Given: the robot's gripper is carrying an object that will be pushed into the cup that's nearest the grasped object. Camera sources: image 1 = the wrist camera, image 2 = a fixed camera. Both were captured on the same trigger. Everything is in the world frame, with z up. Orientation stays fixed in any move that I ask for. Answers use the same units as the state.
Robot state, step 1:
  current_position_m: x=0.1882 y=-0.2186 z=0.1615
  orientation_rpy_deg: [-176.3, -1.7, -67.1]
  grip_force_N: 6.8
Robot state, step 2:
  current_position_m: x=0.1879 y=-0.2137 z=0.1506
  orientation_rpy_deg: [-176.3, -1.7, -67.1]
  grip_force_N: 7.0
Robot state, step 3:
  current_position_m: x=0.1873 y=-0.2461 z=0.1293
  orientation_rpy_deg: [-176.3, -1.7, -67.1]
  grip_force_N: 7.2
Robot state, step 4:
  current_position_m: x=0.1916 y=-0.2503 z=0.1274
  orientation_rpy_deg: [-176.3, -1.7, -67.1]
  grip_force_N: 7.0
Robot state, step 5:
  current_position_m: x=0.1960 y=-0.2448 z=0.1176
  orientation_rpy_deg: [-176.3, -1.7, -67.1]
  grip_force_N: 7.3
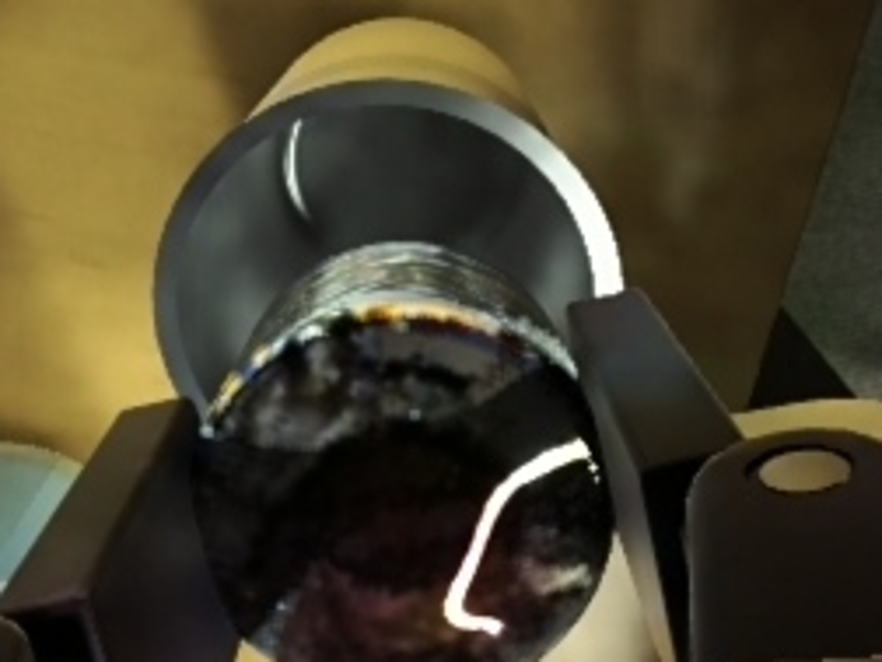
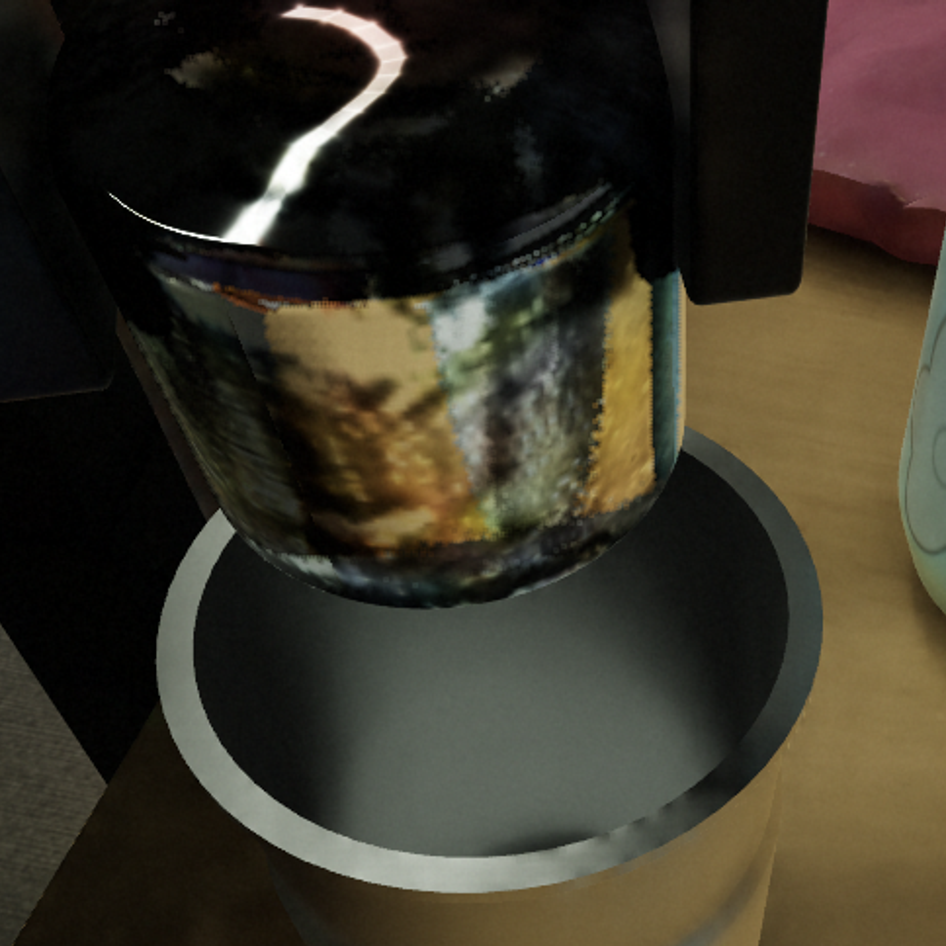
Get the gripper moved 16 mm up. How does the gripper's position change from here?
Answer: x=0.0000 y=0.0000 z=0.0160

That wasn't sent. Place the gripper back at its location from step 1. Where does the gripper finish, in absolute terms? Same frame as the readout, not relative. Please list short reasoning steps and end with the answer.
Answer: Now at x=0.1960 y=-0.2448 z=0.1176
Move by x=-0.0078 y=0.0262 z=0.0439
x: 0.1960 - 0.0078 = 0.1882
y: -0.2448 + 0.0262 = -0.2186
z: 0.1176 + 0.0439 = 0.1615
=> x=0.1882 y=-0.2186 z=0.1615
